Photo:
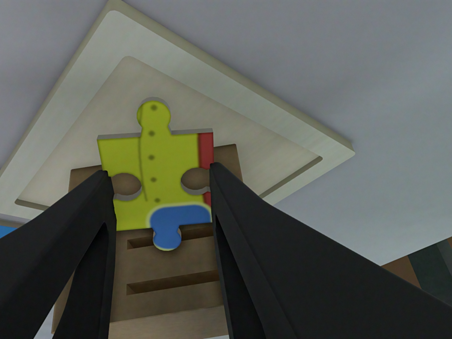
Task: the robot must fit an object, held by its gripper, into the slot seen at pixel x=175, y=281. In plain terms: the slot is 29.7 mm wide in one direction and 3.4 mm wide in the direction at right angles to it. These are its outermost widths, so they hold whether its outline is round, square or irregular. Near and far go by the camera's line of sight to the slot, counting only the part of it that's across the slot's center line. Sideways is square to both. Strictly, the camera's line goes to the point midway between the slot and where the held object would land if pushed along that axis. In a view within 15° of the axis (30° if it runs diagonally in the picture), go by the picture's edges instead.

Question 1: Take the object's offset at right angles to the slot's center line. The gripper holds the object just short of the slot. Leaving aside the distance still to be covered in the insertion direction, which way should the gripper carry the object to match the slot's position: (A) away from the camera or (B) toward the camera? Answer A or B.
B

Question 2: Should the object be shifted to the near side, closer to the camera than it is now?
Yes

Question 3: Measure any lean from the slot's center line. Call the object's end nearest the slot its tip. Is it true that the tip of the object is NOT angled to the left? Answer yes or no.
no

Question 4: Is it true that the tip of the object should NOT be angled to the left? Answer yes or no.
yes

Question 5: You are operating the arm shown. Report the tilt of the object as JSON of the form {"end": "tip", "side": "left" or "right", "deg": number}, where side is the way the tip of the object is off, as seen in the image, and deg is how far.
{"end": "tip", "side": "left", "deg": 17}

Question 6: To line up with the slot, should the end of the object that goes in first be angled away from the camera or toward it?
away

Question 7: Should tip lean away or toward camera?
away

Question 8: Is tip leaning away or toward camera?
toward
